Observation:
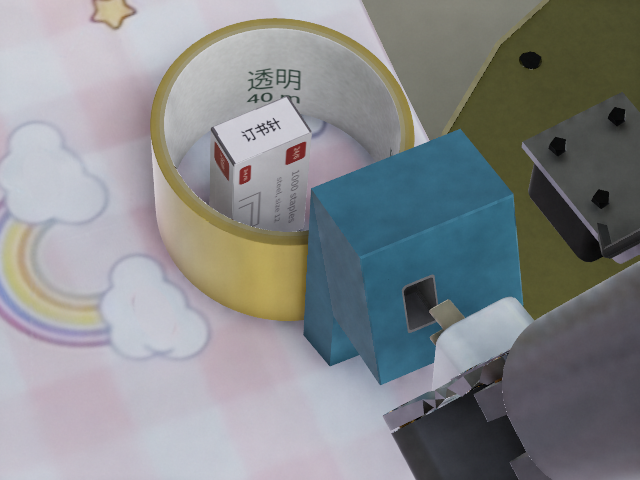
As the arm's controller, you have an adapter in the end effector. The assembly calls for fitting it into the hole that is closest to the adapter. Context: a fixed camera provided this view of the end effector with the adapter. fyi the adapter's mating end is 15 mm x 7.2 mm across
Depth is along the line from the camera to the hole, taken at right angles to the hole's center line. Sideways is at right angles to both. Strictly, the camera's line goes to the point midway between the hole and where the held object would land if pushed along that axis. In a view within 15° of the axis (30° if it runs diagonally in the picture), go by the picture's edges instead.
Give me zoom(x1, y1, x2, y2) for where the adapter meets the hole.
zoom(360, 230, 560, 430)
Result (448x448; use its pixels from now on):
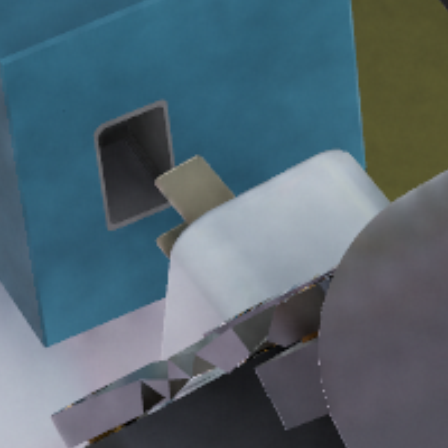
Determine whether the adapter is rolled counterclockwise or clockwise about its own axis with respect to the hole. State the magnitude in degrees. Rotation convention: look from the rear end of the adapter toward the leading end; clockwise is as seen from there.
1° counterclockwise
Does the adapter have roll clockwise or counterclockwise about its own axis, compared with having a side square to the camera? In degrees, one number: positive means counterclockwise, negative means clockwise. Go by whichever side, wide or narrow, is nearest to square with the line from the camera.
-20
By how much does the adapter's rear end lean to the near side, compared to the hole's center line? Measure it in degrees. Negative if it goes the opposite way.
-14
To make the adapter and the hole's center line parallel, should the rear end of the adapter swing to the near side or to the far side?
near side
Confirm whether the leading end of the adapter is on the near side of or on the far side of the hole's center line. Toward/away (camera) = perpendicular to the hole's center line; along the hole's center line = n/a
near side
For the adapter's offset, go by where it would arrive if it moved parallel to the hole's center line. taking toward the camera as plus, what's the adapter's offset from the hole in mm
+5.3 mm
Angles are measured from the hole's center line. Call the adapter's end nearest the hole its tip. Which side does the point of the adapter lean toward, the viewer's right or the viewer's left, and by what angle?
The viewer's left, 2°
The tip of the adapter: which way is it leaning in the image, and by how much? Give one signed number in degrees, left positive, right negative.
2°
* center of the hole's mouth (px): (136, 165)
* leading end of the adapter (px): (175, 196)
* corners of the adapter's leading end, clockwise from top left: (152, 176), (199, 150), (198, 215), (151, 240)
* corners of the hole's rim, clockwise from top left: (96, 131), (163, 104), (175, 199), (110, 226)
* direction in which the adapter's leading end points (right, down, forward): [-0.53, -0.69, 0.50]
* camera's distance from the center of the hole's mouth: 61.7 cm
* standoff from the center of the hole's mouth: 12.4 mm
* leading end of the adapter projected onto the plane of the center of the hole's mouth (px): (131, 135)
